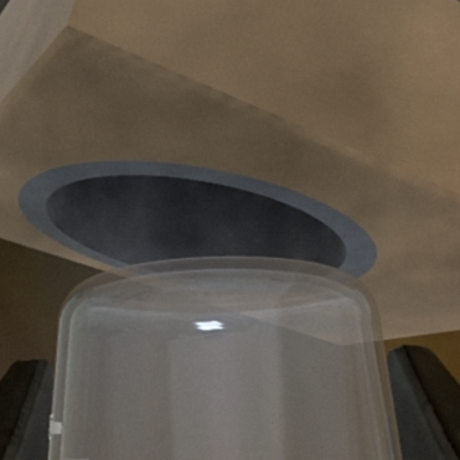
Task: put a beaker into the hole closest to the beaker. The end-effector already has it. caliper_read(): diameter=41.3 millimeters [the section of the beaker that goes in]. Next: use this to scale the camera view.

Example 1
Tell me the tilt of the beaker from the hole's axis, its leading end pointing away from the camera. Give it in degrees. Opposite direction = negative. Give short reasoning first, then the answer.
Leading end at (215, 283)
10 mm back along its center line: (219, 368)
If it were straight, that would be at (205, 366)
The difference has a component of 1.0 px further from the camera
At about 1.41 px/mm, that's 1.0 / 1.41 = 0.7 mm
Its tail end leans asin(0.7 / 10) = 4° that way, so its leading end points nearer to the camera
Final answer: -4
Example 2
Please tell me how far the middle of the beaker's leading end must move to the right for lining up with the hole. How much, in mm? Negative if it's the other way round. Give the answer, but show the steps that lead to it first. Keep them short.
Leading end at (215, 283), hole at (192, 237)
Gap along the axis ≈ 5.7 mm
Pushed straight in, it lands at (220, 240)
Its miss has a component of 28.4 px to the right
Scale that way ≈ 7.16 px/mm
Offset = 28.4 / 7.16 = 4.0 mm
Final answer: -4.0
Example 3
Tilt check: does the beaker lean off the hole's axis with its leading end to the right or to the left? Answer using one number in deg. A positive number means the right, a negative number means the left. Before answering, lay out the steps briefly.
Leading end at (215, 283)
10 mm back along its center line: (219, 368)
If it were straight, that would be at (205, 366)
The difference has a component of 13.8 px to the right
At about 7.99 px/mm, that's 13.8 / 7.99 = 1.7 mm
Its tail end leans asin(1.7 / 10) = 10° that way, so its leading end points to the left
Final answer: -10
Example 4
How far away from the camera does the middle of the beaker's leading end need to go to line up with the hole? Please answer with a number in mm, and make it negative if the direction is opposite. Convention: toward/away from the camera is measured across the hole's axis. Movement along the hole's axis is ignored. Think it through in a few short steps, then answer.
Leading end at (215, 283), hole at (192, 237)
Gap along the axis ≈ 5.7 mm
Pushed straight in, it lands at (220, 240)
Its miss has a component of 1.6 px nearer to the camera
Scale that way ≈ 2.29 px/mm
Offset = 1.6 / 2.29 = 0.7 mm
Final answer: +0.7
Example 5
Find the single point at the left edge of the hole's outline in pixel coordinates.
(47, 214)
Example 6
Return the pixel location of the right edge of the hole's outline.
(343, 262)
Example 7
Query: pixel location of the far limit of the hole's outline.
(189, 278)
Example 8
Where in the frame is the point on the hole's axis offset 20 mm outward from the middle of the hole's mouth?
(169, 400)
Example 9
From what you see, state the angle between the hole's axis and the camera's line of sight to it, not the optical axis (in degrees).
73 degrees
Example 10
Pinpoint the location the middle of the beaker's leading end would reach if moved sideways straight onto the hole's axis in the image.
(186, 279)
